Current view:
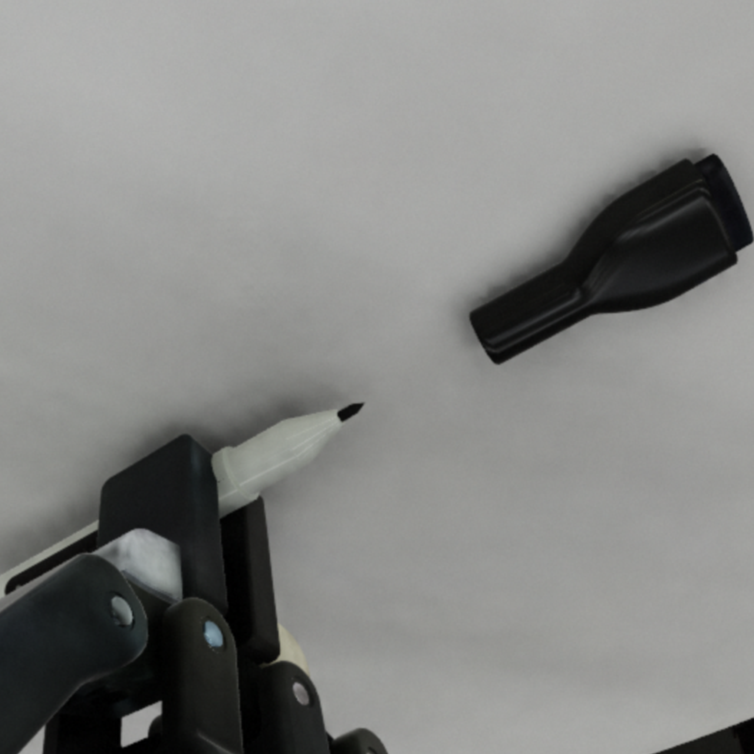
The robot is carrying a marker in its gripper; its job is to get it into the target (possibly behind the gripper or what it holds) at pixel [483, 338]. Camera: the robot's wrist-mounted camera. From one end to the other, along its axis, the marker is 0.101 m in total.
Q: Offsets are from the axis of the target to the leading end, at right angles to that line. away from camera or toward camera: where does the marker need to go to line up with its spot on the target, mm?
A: away from camera, 4 mm
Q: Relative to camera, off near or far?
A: Near
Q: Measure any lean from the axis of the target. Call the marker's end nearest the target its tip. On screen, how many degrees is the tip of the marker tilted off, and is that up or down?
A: 2°, up
